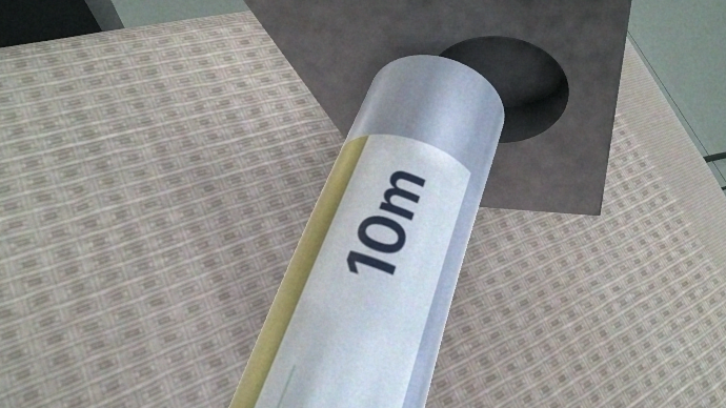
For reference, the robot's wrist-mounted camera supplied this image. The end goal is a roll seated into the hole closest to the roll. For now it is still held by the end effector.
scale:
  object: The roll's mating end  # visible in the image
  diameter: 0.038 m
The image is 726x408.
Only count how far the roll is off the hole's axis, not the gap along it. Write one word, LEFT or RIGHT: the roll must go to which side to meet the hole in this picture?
RIGHT
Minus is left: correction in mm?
13.9 mm
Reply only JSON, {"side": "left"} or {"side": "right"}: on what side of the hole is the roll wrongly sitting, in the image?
{"side": "left"}
